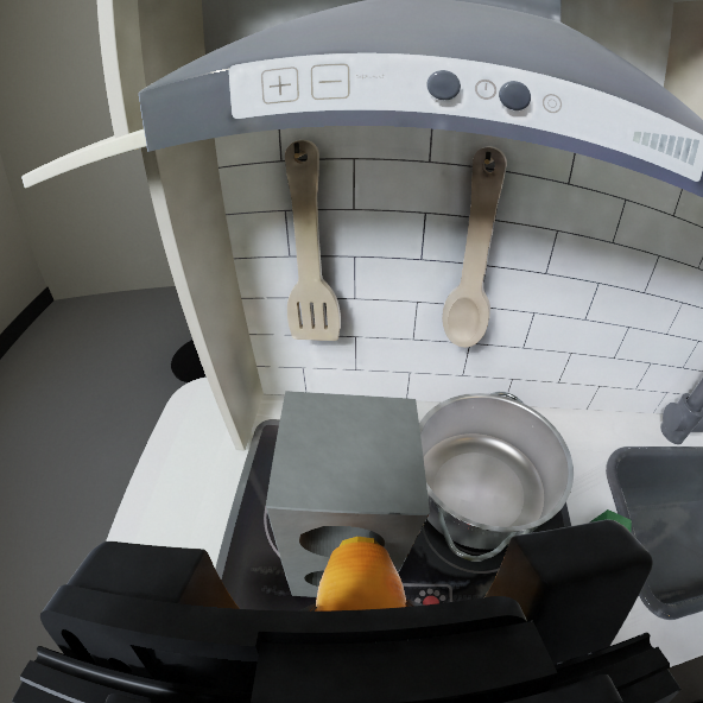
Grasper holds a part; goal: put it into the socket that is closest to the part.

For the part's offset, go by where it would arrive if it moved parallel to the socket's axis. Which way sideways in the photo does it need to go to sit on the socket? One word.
left

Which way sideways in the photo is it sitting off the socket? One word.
right

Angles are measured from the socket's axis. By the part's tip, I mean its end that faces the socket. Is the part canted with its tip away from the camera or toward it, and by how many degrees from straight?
Tip away from the camera, 8°
